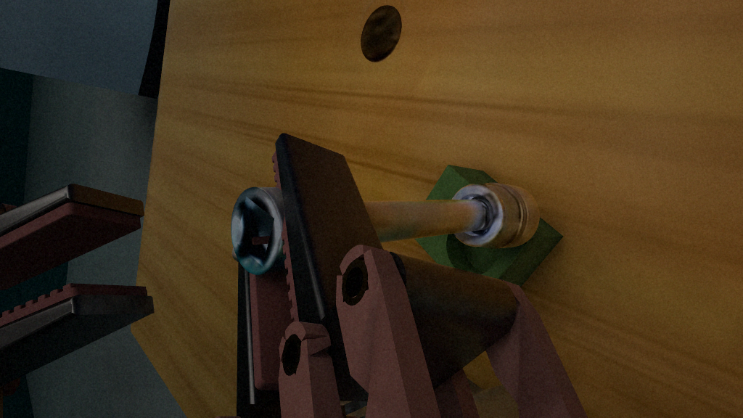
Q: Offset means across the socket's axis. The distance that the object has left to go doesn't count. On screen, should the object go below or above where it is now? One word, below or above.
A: below

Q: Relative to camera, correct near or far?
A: Far

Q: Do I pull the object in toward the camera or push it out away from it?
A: Push it out away from the camera, 24.9 mm.

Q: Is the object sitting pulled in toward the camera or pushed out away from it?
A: Pulled in toward the camera, 24.9 mm.

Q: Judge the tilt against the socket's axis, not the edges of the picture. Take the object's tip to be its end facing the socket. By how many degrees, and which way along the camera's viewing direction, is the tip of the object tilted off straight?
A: 3° away from the camera

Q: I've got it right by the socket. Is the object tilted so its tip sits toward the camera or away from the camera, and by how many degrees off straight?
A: Tip away from the camera, 3°

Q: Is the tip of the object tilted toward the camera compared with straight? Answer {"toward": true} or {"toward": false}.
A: {"toward": false}
